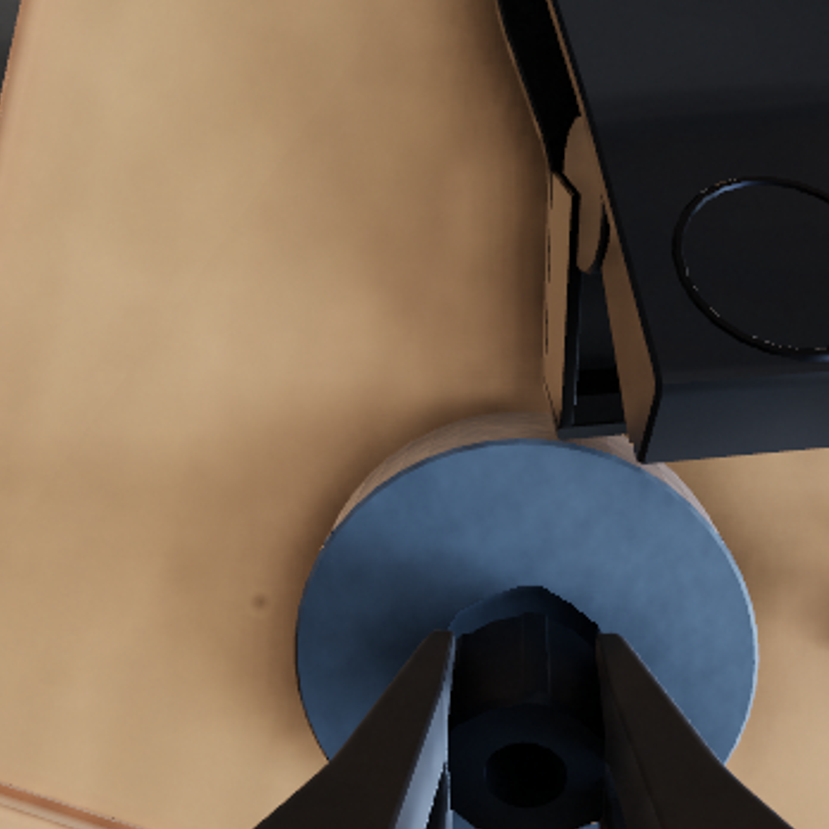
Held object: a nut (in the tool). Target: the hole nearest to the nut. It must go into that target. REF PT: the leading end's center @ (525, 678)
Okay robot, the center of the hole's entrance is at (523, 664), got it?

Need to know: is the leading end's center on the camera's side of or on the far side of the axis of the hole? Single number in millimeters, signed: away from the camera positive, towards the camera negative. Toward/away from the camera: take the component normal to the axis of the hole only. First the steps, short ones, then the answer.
Leading end at (525, 678), hole at (523, 664)
Gap along the axis ≈ 6.7 mm
Pushed straight in, it lands at (524, 651)
Its miss has a component of 13.0 px towards the camera
Scale that way ≈ 6.82 px/mm
Offset = 13.0 / 6.82 = 1.9 mm
Answer: -1.9
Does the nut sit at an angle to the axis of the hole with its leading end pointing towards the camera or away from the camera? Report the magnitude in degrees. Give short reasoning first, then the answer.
If it were straight, the nut would be seen about 30° from end-on
It's seen about 40° from end-on
Its back end leans 40 - 30 = 10° away from the camera, so its leading end points towards the camera
Answer: towards, 10 degrees
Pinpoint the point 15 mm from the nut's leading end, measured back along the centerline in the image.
(525, 770)
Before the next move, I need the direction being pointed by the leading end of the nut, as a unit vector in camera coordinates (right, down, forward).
[0.05, -0.34, 0.94]
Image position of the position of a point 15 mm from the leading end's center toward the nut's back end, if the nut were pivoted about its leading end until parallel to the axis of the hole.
(527, 750)
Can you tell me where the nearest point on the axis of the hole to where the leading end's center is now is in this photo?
(524, 691)
